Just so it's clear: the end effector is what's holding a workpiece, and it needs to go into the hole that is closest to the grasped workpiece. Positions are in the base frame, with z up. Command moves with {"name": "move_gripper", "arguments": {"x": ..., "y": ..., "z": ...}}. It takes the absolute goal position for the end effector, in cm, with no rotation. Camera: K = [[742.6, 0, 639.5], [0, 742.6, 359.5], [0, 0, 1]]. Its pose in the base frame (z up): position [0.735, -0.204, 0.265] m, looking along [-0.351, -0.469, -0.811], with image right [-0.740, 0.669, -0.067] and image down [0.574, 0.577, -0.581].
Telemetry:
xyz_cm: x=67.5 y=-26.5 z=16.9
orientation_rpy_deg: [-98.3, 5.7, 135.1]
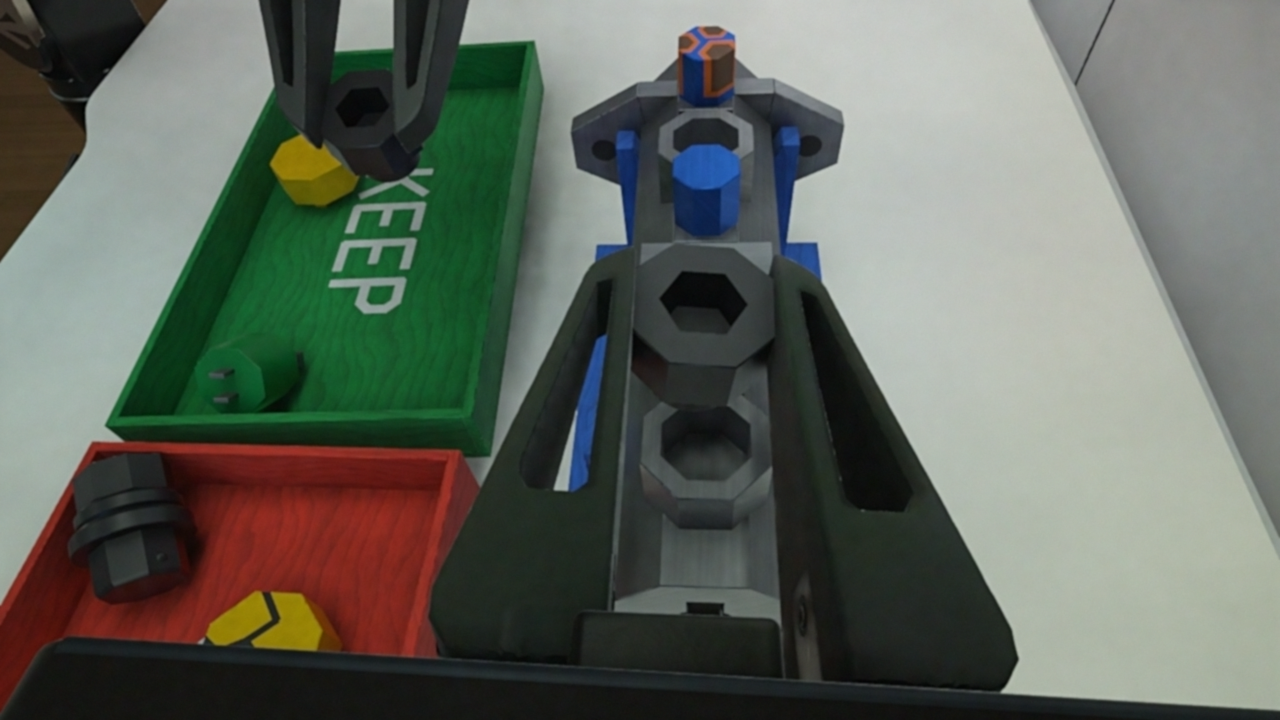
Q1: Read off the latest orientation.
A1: [-98.3, 5.7, 135.1]
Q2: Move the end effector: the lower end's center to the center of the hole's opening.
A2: {"name": "move_gripper", "arguments": {"x": 67.6, "y": -26.0, "z": 15.1}}
